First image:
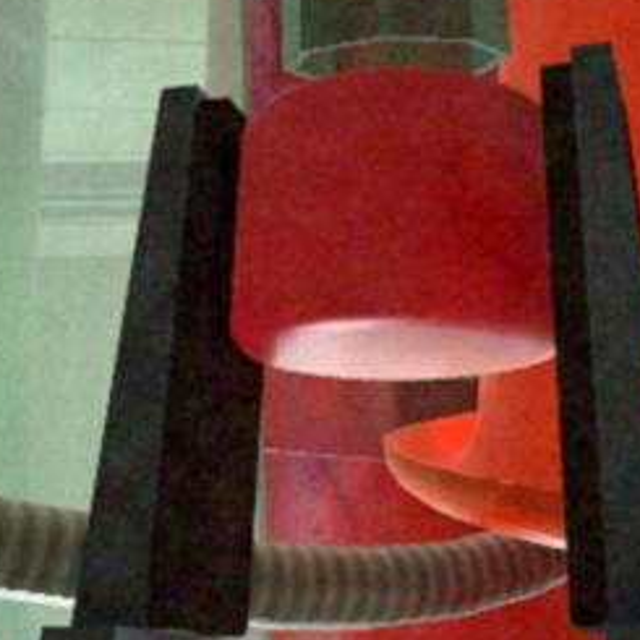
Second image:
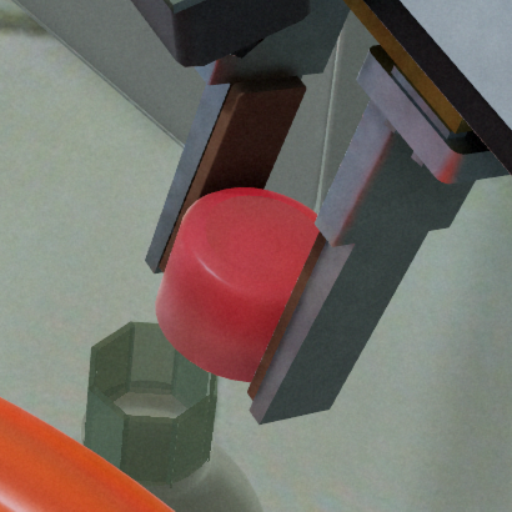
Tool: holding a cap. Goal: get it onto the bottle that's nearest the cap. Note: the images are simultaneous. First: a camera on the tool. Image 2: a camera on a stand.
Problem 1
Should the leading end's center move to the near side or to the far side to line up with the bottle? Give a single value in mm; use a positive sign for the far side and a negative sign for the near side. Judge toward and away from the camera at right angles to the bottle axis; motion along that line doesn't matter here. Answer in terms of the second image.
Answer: -5
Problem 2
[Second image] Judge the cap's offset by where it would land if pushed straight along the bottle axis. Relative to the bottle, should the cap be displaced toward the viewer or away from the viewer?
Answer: Toward the viewer
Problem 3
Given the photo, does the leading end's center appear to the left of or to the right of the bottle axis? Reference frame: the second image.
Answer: Right
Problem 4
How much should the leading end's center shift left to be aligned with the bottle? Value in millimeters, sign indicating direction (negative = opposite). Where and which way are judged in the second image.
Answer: 14
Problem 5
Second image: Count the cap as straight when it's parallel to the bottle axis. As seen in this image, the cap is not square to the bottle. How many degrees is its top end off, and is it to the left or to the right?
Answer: 10 degrees, to the right
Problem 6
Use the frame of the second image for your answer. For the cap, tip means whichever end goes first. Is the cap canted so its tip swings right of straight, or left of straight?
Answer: Left
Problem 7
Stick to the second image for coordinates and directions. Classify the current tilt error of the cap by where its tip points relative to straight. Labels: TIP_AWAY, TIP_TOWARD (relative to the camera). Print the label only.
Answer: TIP_TOWARD
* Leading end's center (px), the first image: [402, 122]
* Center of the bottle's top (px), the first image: [396, 63]
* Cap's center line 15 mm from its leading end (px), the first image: [402, 271]
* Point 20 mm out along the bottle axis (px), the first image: [404, 242]
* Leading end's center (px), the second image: [234, 328]
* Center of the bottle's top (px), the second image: [153, 372]
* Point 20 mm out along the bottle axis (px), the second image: [160, 301]
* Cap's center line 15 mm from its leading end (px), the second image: [255, 270]
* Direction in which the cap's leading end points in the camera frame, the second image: [-0.27, 0.75, 0.61]
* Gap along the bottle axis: 9 mm
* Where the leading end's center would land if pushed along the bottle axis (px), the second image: [230, 360]
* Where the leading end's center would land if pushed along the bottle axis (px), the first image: [398, 31]
